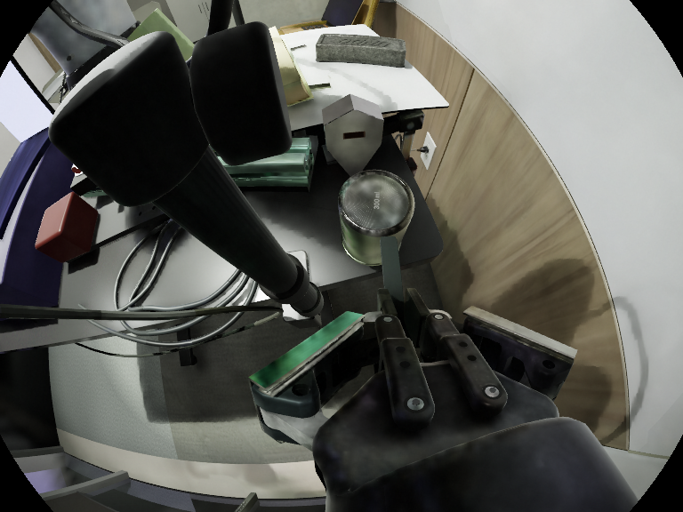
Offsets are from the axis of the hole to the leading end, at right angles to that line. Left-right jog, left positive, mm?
9.5 mm
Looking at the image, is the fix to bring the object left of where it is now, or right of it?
The fix is to bring it left.
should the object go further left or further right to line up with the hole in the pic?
further left
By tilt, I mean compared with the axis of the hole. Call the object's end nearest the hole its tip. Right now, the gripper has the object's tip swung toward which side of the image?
Right
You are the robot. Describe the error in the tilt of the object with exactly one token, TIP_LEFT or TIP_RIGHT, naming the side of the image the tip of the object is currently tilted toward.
TIP_RIGHT
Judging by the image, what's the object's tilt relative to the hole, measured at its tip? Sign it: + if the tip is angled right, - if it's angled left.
5.2°
